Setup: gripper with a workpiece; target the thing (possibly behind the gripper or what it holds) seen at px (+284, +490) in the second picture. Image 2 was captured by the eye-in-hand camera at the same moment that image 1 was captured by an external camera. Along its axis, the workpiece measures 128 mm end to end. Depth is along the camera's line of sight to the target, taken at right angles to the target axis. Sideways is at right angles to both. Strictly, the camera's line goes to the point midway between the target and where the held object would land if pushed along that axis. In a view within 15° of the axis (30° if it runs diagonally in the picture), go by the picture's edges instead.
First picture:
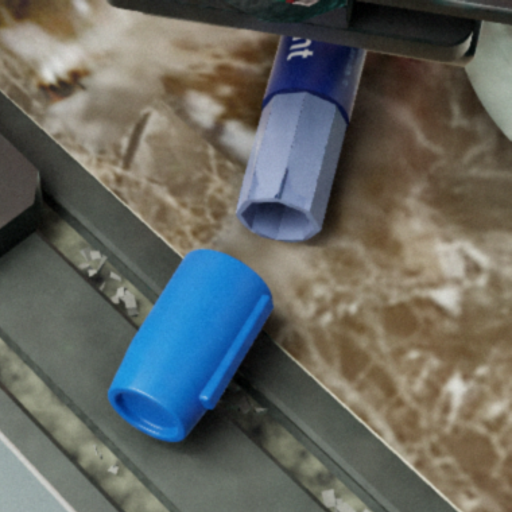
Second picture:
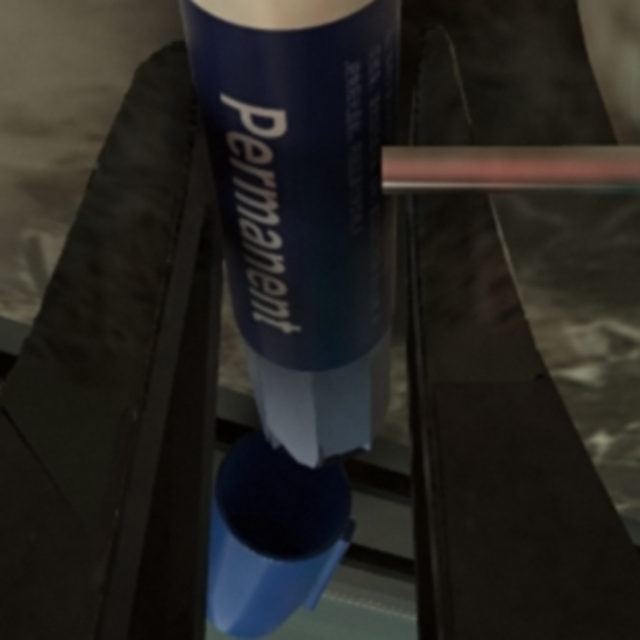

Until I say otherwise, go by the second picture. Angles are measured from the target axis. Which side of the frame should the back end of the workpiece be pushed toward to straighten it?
Right

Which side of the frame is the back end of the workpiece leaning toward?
Left

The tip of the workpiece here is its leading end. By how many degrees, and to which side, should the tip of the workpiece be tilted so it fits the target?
12° to the left

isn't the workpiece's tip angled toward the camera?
no

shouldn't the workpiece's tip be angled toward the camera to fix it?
yes

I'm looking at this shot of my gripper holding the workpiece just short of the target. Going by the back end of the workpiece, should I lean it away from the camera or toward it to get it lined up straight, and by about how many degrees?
Away from the camera, 8°

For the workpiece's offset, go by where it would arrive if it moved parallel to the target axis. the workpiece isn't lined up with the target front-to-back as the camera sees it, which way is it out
back, away from the camera

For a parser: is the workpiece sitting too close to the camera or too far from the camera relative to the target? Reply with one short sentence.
It is too far from the camera.
